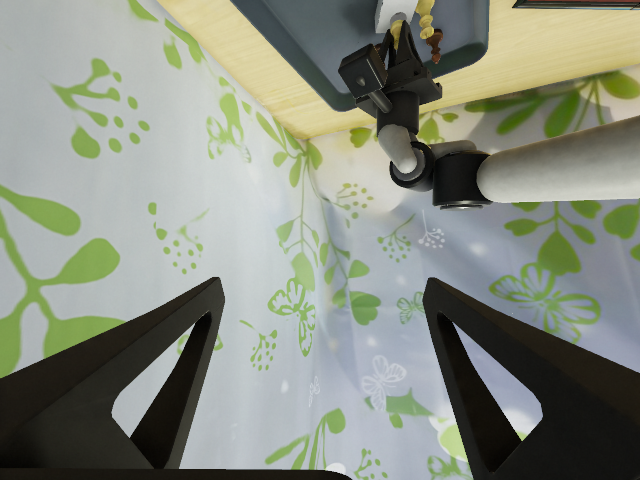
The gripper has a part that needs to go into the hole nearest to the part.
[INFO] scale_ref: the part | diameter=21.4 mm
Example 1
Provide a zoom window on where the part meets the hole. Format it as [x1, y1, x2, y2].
[340, 0, 440, 100]
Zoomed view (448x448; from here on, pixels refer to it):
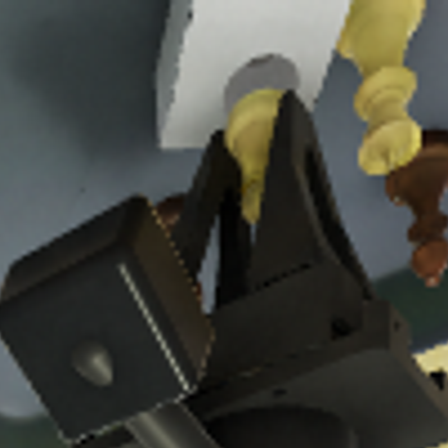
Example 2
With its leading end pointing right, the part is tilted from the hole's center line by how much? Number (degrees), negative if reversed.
5
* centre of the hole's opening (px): (260, 90)
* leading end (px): (261, 118)
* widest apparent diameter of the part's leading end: 75 px
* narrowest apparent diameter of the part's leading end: 55 px
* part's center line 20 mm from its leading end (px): (259, 179)
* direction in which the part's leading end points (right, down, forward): [0.05, -1.00, 0.06]
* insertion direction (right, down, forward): [-0.02, -0.99, 0.13]
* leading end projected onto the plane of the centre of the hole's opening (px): (259, 89)
